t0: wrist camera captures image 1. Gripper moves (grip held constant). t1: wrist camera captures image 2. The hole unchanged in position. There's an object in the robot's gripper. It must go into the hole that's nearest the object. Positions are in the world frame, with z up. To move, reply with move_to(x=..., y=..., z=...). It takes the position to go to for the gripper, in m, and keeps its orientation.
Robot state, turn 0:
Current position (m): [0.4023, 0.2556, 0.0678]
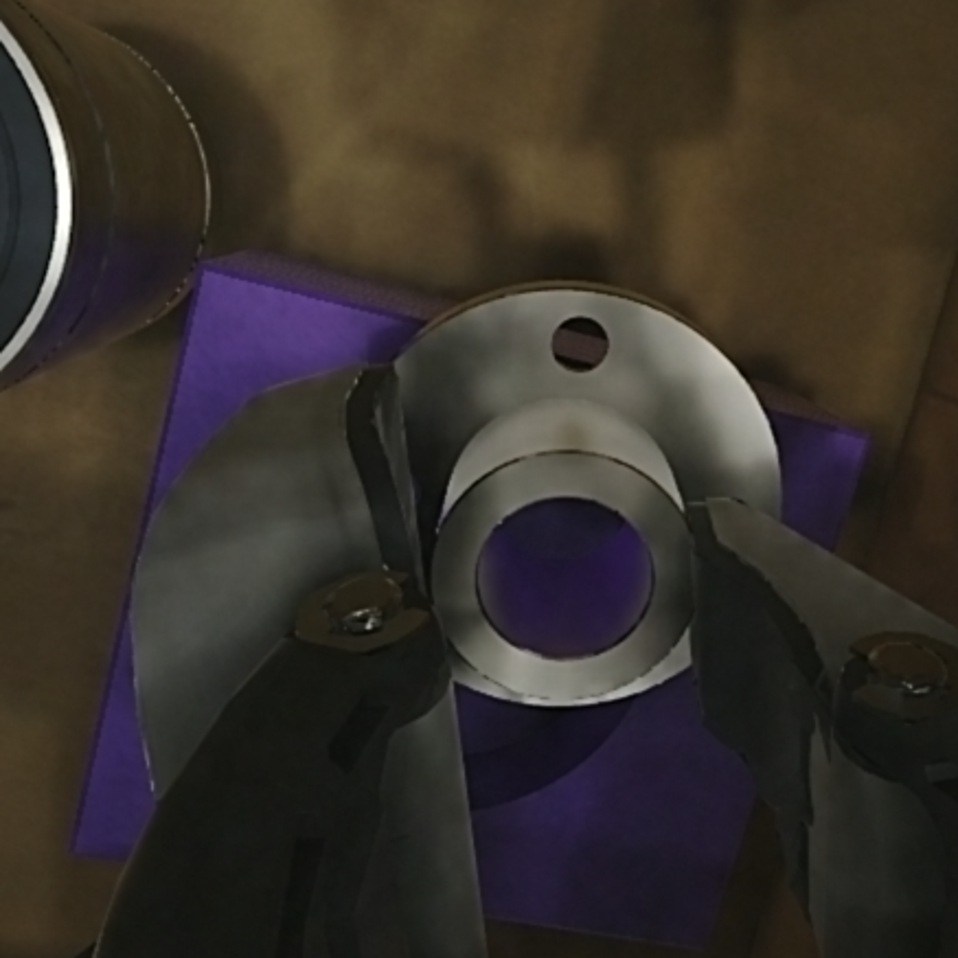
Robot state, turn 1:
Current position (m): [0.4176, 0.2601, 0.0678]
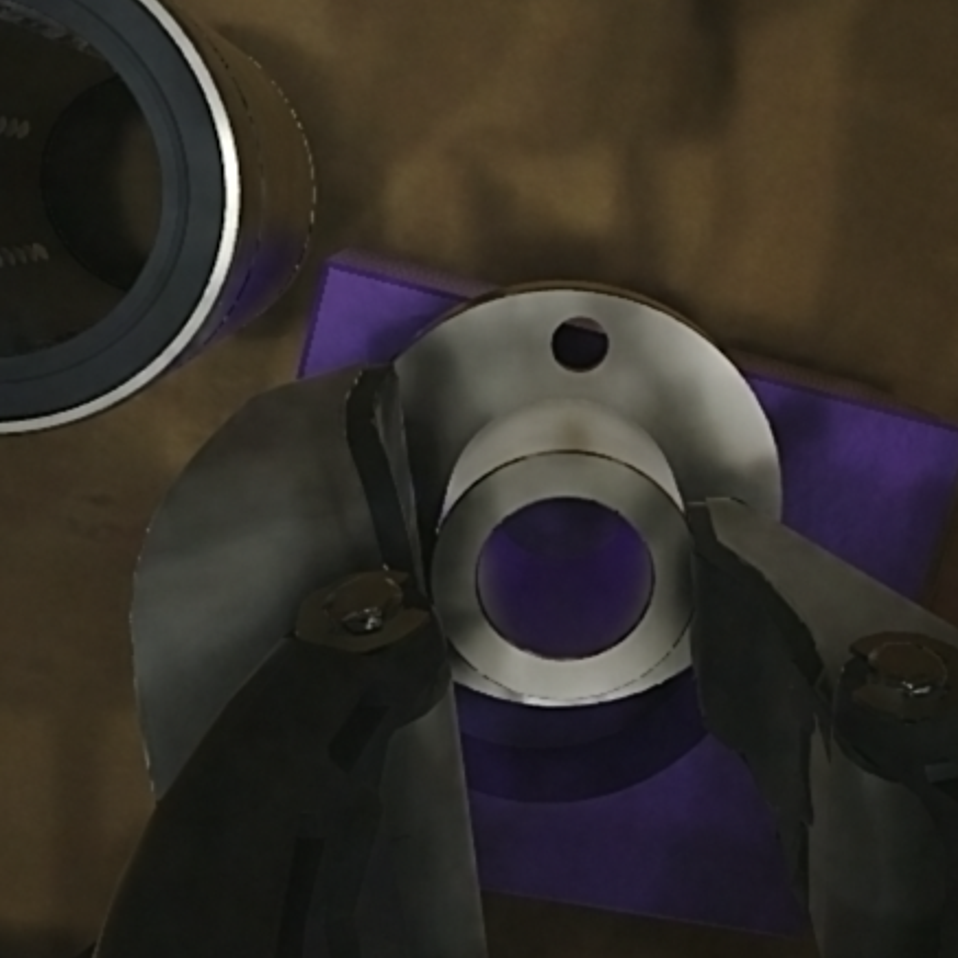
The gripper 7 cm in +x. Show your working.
Now at [0.4176, 0.2601, 0.0678]
Move by [0.0700, 0.0000, 0.0000]
x: 0.4176 + 0.0700 = 0.4876
y: 0.2601 + 0.0000 = 0.2601
z: 0.0678 + 0.0000 = 0.0678
So: move_to(x=0.4876, y=0.2601, z=0.0678)
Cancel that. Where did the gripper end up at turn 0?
[0.4023, 0.2556, 0.0678]
